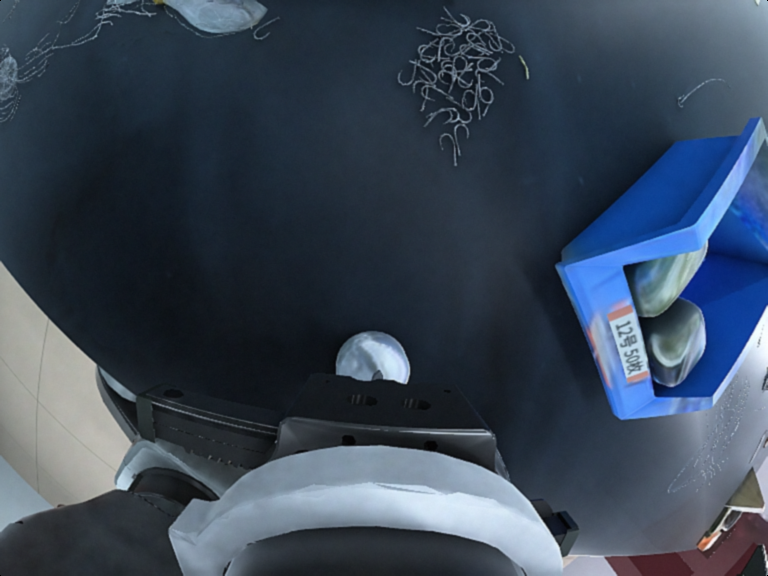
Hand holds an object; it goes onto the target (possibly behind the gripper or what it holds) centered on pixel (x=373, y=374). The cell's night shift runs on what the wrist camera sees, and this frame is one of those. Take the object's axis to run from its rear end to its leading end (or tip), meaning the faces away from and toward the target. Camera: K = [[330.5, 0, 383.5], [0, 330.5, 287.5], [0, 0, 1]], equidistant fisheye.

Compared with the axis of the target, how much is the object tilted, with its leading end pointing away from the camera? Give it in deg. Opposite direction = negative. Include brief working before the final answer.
Leading end at [374, 386]
10 mm back along its center line: [374, 397]
If it were straight, that would be at [376, 397]
The difference has a component of 0.4 px nearer to the camera
At about 1.88 px/mm, that's 0.4 / 1.88 = 0.2 mm
Its rear end leans asin(0.2 / 10) = 1° that way, so its leading end points further from the camera
Answer: 1
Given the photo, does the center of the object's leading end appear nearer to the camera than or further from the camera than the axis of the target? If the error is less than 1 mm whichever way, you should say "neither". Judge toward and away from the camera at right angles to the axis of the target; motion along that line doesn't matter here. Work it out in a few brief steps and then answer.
Leading end at [374, 386], target at [373, 374]
Gap along the axis ≈ 7.6 mm
Pushed straight on, it lands at [373, 379]
Its miss has a component of 4.5 px further from the camera
Scale that way ≈ 1.78 px/mm
Offset = 4.5 / 1.78 = 2.5 mm
Answer: further
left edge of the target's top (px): [337, 380]
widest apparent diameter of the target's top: 72 px
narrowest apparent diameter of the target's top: 63 px
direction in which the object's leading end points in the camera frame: [0.01, -0.21, 0.98]
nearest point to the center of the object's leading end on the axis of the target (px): [374, 381]
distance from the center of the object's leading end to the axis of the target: 2.6 mm
